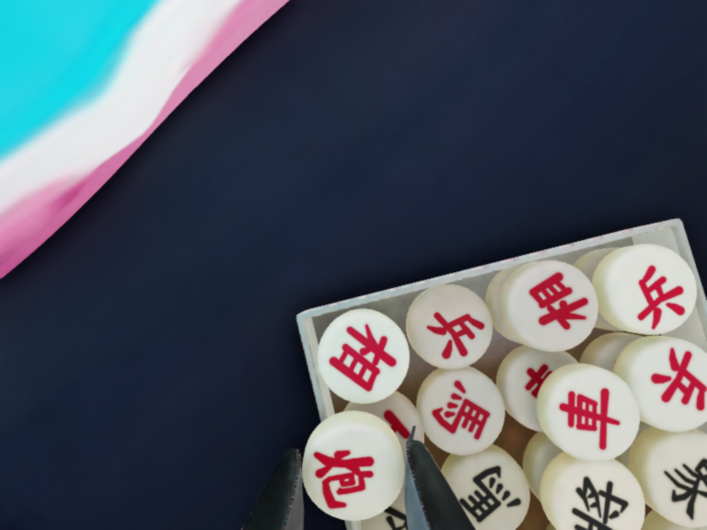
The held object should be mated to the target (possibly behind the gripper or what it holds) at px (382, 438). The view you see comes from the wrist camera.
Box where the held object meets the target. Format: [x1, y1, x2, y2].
[220, 280, 470, 530]
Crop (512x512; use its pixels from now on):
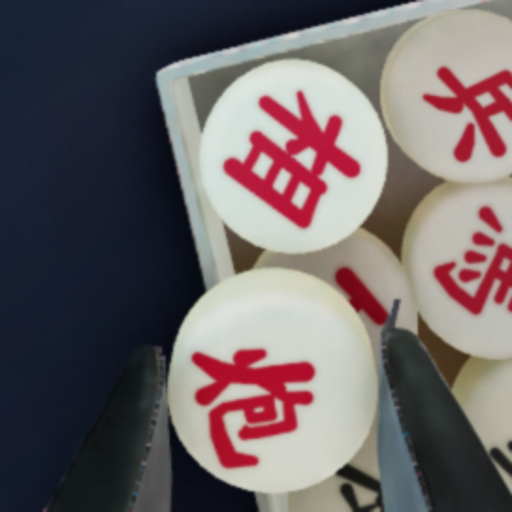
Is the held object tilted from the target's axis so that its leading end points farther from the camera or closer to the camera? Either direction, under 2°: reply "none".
Closer
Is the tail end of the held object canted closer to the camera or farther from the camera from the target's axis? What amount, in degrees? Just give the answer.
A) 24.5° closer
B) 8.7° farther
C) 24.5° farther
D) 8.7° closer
B
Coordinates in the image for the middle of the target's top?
[331, 324]
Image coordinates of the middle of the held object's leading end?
[272, 356]
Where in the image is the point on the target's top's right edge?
[418, 316]
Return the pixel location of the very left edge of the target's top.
[244, 332]
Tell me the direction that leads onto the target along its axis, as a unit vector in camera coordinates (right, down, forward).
[0.00, 0.07, 1.00]
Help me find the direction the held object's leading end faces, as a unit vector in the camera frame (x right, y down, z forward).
[0.00, -0.09, 1.00]
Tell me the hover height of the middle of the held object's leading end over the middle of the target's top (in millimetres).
10 mm
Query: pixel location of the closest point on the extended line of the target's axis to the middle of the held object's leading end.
[337, 354]
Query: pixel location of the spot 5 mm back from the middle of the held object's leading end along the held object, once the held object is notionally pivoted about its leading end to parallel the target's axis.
[272, 373]
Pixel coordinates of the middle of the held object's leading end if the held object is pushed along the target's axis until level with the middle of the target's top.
[272, 326]
